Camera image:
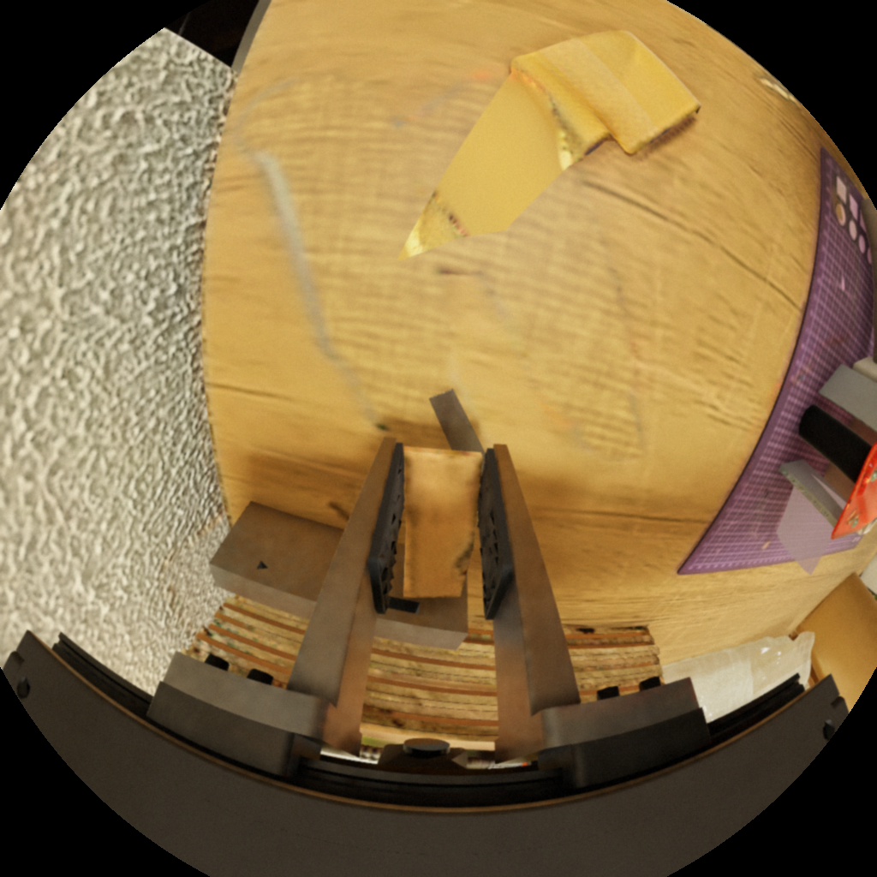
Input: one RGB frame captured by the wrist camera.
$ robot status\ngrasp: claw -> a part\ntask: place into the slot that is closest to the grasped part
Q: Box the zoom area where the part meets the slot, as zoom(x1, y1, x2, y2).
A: zoom(290, 410, 560, 680)
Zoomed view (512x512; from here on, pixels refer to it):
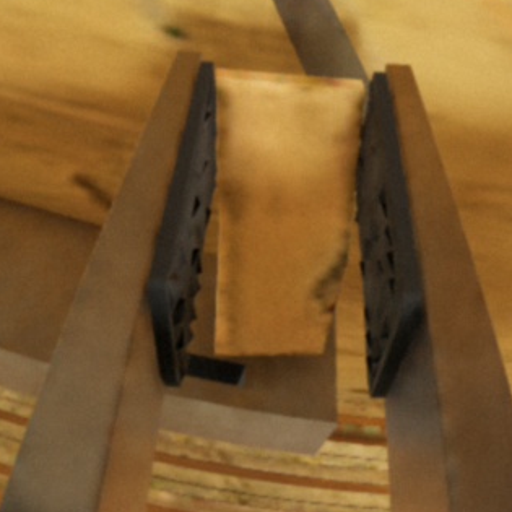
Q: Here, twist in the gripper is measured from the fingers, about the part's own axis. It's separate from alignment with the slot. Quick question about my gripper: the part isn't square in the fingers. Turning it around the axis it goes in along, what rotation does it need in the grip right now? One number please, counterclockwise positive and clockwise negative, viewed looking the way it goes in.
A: -7°
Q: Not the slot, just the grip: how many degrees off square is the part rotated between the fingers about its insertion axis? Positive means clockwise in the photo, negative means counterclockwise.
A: -7°
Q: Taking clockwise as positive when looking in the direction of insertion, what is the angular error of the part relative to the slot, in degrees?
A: -7°
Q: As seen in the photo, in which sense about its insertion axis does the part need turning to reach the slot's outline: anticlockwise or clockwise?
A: clockwise
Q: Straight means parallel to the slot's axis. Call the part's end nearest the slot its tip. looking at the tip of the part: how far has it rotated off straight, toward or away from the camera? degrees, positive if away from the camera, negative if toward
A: +3°
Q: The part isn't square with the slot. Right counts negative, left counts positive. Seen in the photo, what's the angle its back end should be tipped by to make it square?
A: -11°
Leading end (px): (268, 351)
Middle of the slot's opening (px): (187, 363)
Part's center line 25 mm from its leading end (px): (275, 285)
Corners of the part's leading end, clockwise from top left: (215, 347), (320, 344), (322, 354), (215, 357)
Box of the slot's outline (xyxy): [126, 339, 245, 386]
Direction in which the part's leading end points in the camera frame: [-0.07, 0.86, 0.50]
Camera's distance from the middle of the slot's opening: 16.2 cm
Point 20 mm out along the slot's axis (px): (201, 317)
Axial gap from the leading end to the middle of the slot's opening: 12.4 mm
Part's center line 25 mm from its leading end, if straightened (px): (299, 286)
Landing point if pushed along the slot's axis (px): (256, 378)
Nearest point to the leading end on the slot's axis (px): (195, 336)
